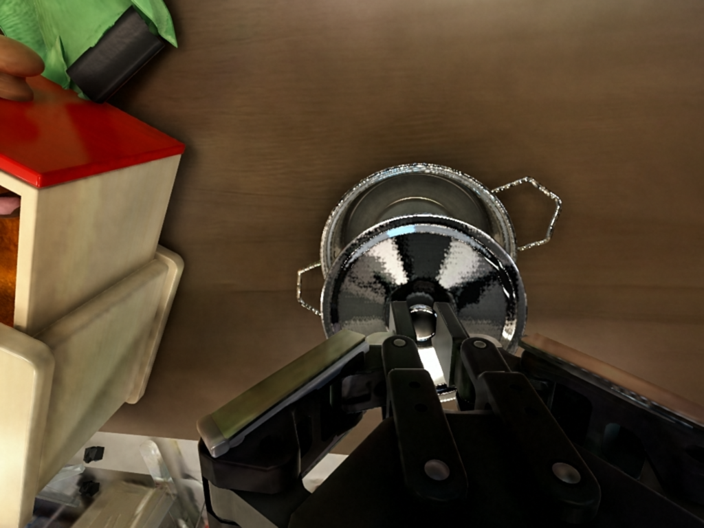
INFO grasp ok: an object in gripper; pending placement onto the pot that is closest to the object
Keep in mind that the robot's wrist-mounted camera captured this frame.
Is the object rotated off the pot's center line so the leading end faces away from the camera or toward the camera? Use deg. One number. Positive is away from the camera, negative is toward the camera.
9
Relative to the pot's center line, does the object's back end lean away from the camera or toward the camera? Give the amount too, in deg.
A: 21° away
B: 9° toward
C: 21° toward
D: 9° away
B
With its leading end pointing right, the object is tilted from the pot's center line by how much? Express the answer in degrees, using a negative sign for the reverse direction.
-1
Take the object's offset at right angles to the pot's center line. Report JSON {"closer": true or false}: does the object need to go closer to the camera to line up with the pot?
{"closer": true}
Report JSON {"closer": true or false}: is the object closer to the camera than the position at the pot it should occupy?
{"closer": false}
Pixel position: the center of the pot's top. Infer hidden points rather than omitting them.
[414, 262]
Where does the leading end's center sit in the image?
[419, 313]
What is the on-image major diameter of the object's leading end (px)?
205 px
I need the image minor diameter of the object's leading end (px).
187 px
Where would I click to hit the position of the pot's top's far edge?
[417, 342]
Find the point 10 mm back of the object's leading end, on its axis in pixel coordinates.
[420, 321]
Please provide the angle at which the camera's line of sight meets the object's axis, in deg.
23°
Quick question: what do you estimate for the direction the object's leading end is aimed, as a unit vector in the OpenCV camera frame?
[0.14, -0.26, 0.95]
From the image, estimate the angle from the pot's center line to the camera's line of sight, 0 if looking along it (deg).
24°
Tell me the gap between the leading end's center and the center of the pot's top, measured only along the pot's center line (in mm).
19.1 mm
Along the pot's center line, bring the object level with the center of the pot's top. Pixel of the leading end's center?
[418, 294]
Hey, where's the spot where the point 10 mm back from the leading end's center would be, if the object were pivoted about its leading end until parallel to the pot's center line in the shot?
[419, 324]
